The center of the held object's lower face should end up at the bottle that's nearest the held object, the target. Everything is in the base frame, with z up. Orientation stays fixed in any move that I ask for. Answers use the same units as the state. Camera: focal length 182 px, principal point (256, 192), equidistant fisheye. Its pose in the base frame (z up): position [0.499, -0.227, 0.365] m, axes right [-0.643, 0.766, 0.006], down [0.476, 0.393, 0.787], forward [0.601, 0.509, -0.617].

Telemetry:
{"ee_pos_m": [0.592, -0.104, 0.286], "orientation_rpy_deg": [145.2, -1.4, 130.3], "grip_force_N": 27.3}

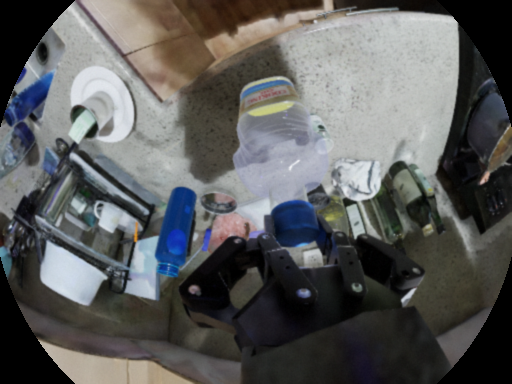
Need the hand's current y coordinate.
-0.104 m
